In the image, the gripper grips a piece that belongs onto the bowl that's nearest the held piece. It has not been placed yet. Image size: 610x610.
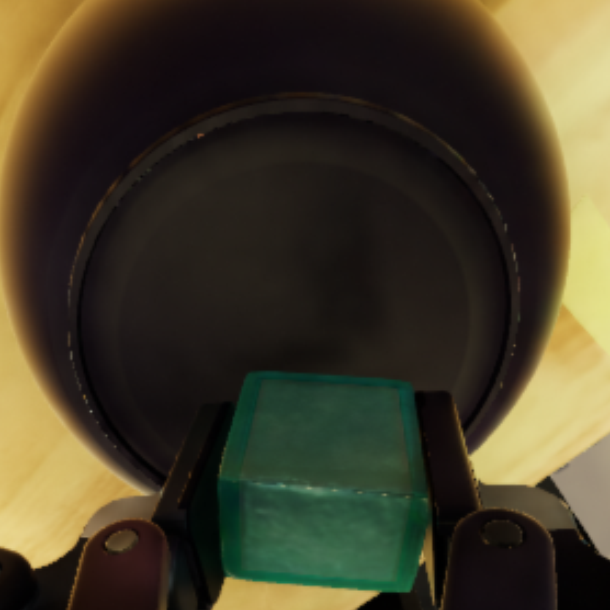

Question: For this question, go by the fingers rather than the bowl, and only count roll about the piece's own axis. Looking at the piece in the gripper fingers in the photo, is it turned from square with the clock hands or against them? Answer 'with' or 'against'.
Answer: with
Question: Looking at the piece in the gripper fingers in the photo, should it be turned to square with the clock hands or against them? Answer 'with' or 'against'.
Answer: against
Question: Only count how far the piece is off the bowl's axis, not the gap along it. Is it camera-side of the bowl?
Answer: No.
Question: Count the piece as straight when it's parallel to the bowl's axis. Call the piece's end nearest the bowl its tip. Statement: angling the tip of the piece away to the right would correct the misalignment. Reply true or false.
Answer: false
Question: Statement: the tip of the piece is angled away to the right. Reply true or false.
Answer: true
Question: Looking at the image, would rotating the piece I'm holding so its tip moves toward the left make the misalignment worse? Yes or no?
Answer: No
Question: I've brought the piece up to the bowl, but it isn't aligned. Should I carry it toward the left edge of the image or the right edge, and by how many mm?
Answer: The left edge, 3.5 mm
